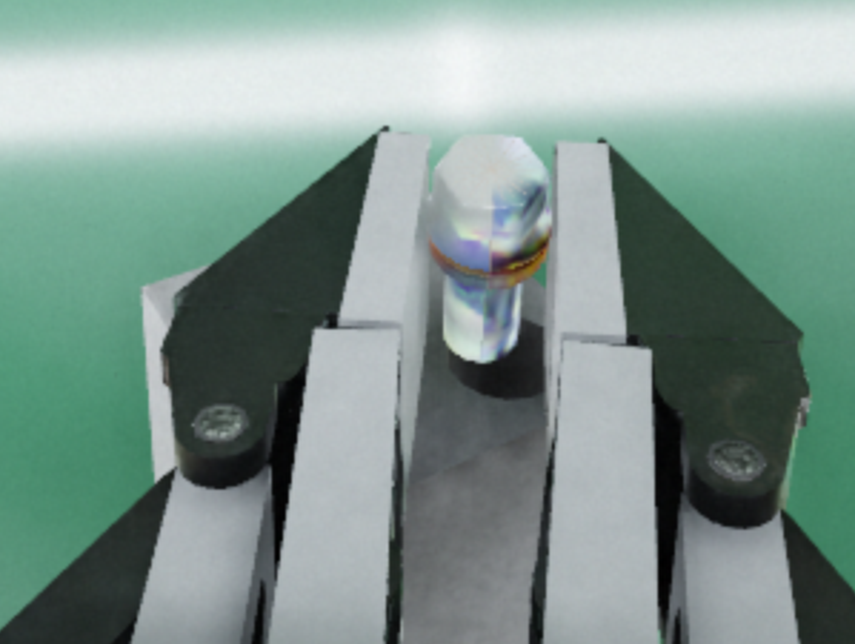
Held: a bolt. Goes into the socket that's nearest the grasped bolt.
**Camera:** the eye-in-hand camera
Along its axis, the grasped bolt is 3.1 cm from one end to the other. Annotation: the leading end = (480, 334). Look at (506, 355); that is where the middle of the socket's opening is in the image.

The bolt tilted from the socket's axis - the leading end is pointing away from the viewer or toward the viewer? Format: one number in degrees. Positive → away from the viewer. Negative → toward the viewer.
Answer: 13

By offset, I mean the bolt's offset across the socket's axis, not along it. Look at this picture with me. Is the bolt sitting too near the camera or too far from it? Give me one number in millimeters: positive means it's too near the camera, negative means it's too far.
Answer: -1.7 mm

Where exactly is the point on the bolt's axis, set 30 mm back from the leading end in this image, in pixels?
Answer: (491, 174)

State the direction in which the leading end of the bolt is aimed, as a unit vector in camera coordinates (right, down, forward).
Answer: [-0.01, 0.78, 0.62]

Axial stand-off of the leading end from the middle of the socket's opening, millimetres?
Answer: 1.5 mm

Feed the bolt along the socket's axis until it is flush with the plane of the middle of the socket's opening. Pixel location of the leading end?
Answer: (479, 343)
